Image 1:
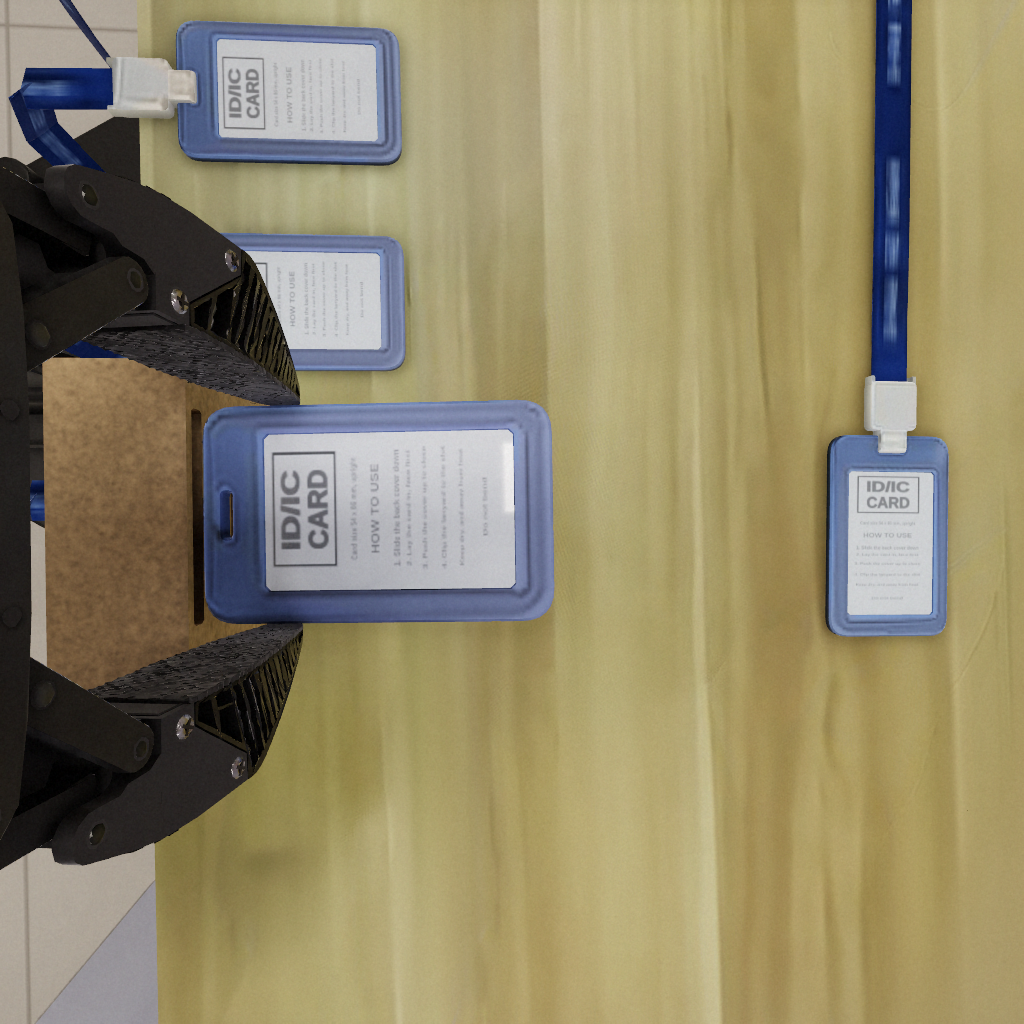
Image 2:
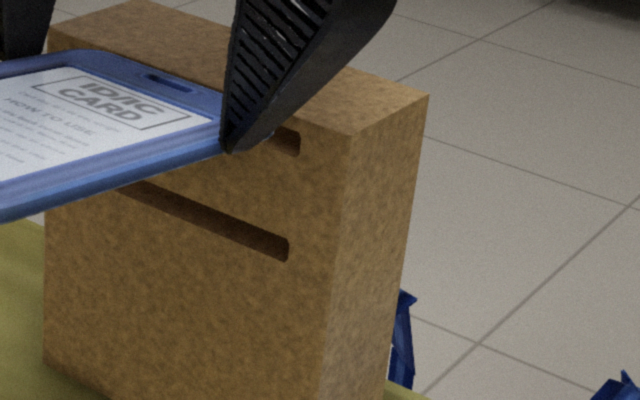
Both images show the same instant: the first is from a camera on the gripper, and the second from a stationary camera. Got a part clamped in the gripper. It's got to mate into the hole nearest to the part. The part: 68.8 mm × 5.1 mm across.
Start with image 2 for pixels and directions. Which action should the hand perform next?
Tilt the part's rear end 5° toward the bottom of the picture and 4° further from the camera, pivoting on its leading end. Shift the part 6 mm toward the bottom of the picture and 5 mm further from the camera. Then push it straight in.
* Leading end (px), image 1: (206, 515)
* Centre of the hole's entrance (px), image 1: (197, 517)
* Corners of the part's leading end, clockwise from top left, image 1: (200, 420), (209, 422), (211, 608), (203, 611)
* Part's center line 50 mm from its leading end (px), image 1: (361, 513)
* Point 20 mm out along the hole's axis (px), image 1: (260, 516)
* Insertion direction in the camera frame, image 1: [-1.00, 0.01, -0.08]
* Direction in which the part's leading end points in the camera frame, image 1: [-1.00, 0.02, 0.04]
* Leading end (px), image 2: (184, 87)
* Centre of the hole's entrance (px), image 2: (194, 107)
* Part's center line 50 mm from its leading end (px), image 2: (58, 118)
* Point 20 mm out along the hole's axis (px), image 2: (148, 127)
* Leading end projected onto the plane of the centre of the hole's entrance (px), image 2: (197, 82)
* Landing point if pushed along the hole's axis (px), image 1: (187, 515)

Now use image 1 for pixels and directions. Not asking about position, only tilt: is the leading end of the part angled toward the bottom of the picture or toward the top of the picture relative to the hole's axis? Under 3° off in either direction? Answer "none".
none
